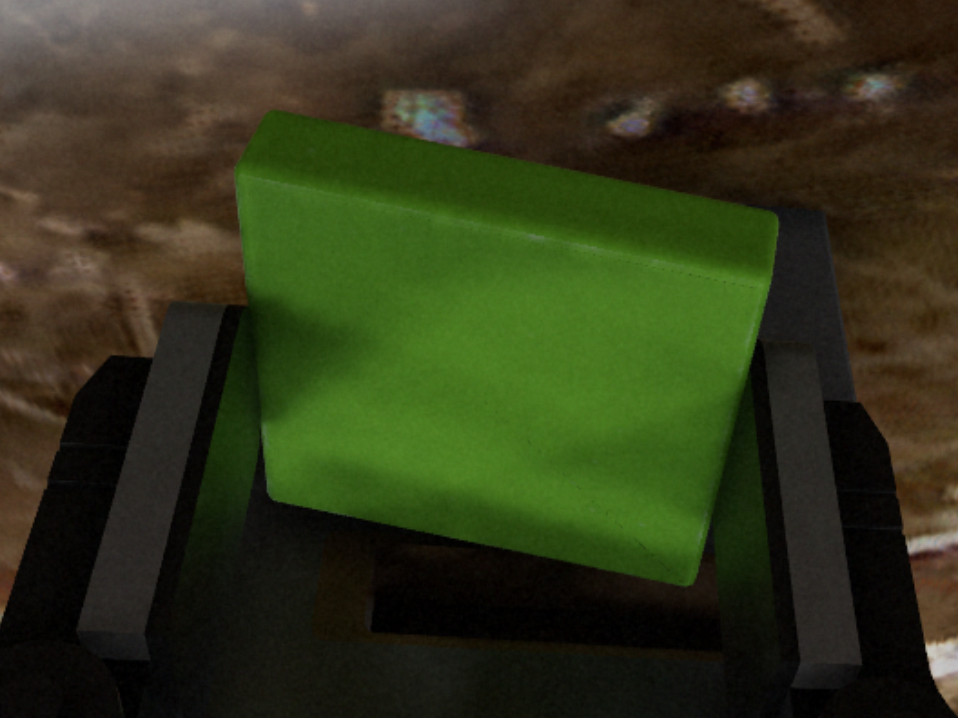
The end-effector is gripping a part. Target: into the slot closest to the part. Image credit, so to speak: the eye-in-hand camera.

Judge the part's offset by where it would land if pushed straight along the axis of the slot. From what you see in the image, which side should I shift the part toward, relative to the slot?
The right
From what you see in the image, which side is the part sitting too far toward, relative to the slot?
The left
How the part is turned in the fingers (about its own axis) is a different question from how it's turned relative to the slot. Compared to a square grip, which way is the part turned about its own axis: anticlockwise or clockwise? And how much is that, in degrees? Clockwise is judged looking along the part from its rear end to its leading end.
10° clockwise
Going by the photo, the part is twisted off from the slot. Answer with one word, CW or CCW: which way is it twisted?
CW
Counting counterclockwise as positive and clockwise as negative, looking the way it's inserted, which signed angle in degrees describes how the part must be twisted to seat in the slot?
10°
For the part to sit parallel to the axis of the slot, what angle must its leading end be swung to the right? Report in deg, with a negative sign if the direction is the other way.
0
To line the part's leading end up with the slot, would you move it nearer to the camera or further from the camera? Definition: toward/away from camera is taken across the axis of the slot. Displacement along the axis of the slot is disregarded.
nearer
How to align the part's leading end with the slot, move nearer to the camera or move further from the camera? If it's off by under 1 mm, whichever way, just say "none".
nearer
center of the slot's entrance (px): [592, 599]
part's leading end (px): [488, 513]
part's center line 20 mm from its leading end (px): [498, 397]
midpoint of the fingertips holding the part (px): [492, 414]
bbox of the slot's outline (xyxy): [362, 542, 814, 657]
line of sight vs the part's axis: 36°
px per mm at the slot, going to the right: 8.7
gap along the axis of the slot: 7.4 mm
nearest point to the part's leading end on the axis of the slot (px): [599, 562]
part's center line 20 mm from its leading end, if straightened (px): [499, 396]
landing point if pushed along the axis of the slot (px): [484, 551]
